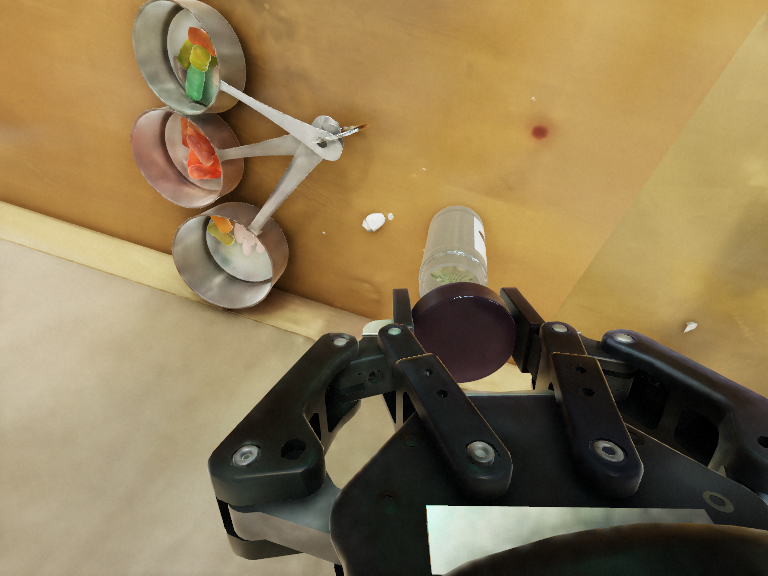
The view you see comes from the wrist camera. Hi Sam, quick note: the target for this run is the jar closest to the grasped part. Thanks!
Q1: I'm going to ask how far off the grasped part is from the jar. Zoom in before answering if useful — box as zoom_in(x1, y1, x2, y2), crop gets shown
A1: zoom_in(290, 130, 560, 400)
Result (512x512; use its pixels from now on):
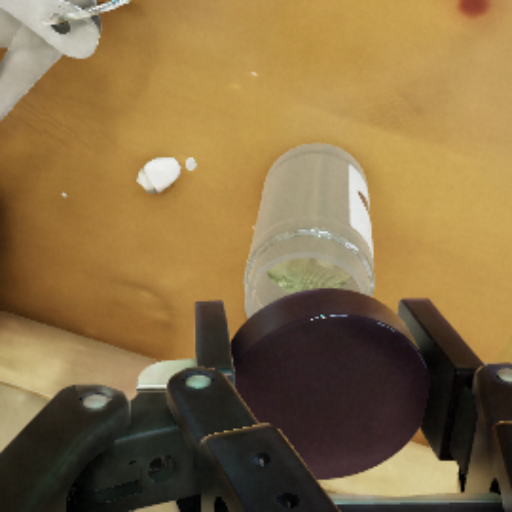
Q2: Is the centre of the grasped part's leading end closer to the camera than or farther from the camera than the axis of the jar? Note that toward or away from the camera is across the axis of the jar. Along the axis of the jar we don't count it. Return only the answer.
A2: closer
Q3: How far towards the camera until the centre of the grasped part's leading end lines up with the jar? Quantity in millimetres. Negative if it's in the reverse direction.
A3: -18
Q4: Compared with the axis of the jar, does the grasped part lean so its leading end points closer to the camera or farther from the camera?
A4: farther
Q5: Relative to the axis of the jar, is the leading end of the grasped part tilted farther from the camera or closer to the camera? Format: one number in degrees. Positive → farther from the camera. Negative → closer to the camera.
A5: +5
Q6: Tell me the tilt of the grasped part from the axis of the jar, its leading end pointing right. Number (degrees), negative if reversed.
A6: -11
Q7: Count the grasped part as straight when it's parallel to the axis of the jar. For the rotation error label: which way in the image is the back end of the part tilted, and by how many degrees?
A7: Right, 11°
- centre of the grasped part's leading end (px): (318, 372)
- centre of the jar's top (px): (306, 306)
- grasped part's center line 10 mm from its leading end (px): (325, 398)
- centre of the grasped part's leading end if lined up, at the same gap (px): (297, 429)
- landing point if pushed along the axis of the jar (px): (322, 255)
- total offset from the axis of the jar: 19 mm
